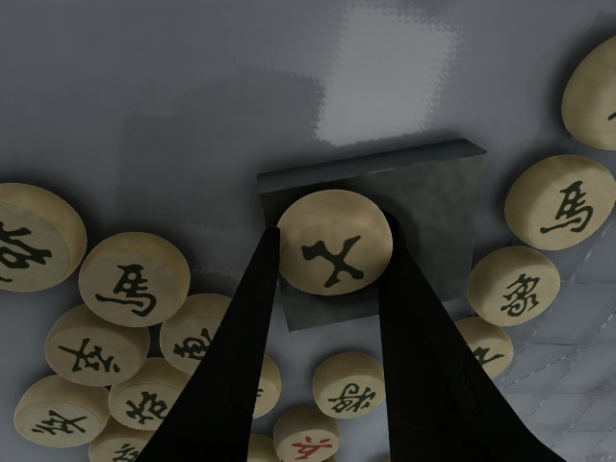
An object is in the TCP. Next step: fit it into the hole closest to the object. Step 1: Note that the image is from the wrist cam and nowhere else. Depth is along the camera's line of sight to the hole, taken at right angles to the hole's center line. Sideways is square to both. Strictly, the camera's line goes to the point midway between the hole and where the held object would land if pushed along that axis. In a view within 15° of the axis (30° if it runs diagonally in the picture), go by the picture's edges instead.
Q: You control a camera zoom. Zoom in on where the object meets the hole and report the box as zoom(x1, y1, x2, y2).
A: zoom(190, 50, 490, 350)
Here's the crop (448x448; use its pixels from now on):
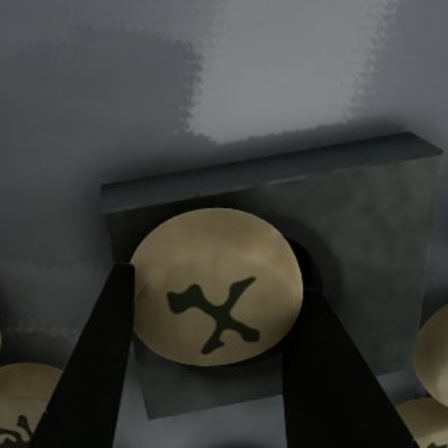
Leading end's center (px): (209,269)
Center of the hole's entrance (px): (245,304)
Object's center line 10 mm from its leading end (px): (214,303)
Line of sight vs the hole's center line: 37.4°
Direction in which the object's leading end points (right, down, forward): [-0.07, -0.68, 0.73]
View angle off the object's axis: 43.8°
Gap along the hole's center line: 4.5 mm
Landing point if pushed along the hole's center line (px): (205,259)
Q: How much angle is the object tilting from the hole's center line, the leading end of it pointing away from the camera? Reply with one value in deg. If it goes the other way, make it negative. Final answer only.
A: -10.4
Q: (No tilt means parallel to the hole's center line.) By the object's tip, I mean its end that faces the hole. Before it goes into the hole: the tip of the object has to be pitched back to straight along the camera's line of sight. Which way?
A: Away from the lens
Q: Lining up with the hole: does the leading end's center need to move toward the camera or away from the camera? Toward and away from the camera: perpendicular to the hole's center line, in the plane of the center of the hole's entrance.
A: Away
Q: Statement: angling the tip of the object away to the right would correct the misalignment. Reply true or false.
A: false
